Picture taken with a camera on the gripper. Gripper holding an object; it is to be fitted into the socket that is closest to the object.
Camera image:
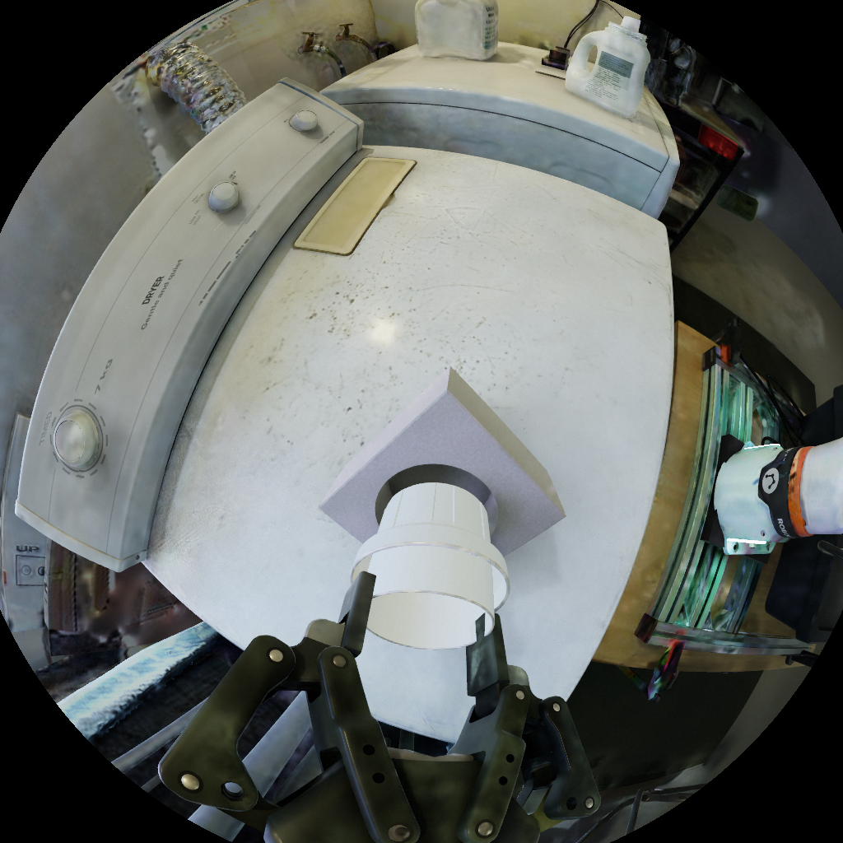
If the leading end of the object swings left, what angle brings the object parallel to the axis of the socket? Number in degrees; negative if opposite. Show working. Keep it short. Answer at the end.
Leading end at [435, 521]
50 mm back along its center line: [428, 597]
If it were straight, that would be at [426, 591]
The difference has a component of 2.5 px right
At about 2.26 px/mm, that's 2.5 / 2.26 = 1.1 mm
Its back end leans asin(1.1 / 50) = 1° that way, so its leading end points left
=> -1
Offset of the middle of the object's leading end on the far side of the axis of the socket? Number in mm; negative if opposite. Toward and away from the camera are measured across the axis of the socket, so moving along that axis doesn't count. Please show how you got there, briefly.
Leading end at [435, 521], socket at [435, 517]
Gap along the axis ≈ 7.8 mm
Pushed straight in, it lands at [436, 512]
Its miss has a component of 4.7 px toward the camera
Scale that way ≈ 1.32 px/mm
Offset = 4.7 / 1.32 = 3.6 mm
=> -3.6
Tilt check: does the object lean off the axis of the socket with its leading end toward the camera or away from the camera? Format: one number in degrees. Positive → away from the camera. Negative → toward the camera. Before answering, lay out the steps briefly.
If it were straight, the object would be seen about 40° from end-on
It's seen about 45° from end-on
Its back end leans 45 - 40 = 5° away from the camera, so its leading end points toward the camera
=> -5
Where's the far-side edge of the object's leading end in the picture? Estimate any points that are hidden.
[431, 553]
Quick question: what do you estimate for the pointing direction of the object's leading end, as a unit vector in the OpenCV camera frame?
[0.10, -0.46, 0.88]
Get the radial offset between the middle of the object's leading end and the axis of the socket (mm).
3.5 mm
